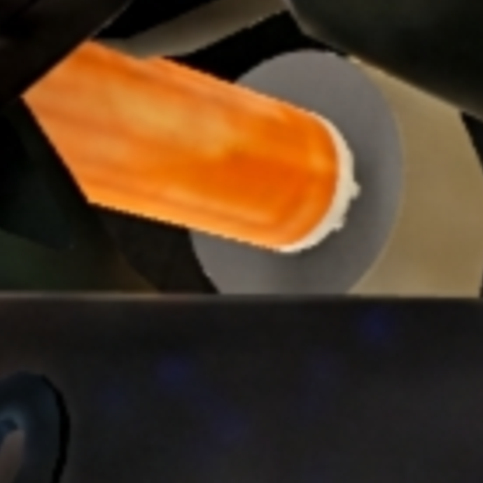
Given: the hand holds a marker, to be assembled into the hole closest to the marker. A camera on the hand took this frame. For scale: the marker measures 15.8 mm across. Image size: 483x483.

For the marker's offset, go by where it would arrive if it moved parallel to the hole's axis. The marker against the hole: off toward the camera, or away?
toward the camera
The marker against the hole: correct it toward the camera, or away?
away
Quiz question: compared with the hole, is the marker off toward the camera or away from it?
Toward it
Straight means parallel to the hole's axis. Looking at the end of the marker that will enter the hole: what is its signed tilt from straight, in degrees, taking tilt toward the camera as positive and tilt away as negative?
2°
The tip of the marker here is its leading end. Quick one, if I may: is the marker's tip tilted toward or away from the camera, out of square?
Toward
